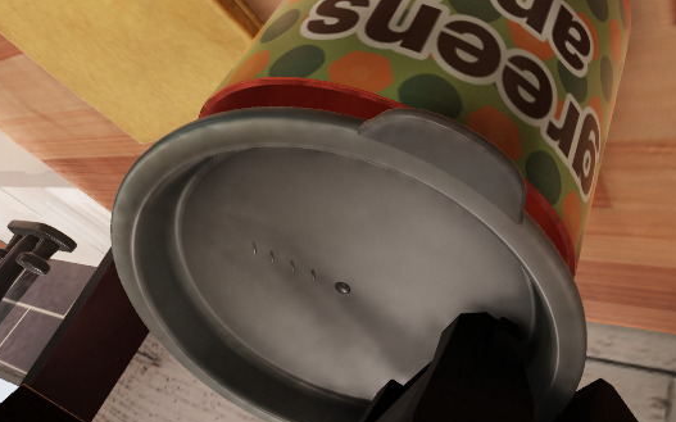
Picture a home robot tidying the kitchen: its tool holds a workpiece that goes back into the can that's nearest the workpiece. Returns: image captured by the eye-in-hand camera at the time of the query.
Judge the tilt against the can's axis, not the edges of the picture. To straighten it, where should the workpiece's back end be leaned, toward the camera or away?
It should be leaned away from the camera.
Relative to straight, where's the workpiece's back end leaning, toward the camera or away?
It's leaning toward the camera.
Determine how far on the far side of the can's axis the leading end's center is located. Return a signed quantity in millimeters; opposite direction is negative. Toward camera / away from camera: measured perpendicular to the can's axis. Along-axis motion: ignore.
-2.7
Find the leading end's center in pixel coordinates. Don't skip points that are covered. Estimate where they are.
(349, 291)
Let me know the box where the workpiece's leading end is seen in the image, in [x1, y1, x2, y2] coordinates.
[172, 126, 544, 406]
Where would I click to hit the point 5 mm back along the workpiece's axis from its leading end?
(337, 318)
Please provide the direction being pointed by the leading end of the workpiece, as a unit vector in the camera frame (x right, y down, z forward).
[0.23, -0.57, 0.79]
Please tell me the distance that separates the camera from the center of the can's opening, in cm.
9.1 cm
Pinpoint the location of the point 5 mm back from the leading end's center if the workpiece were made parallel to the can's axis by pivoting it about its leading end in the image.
(334, 323)
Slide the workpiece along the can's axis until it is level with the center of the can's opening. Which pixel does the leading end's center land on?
(383, 218)
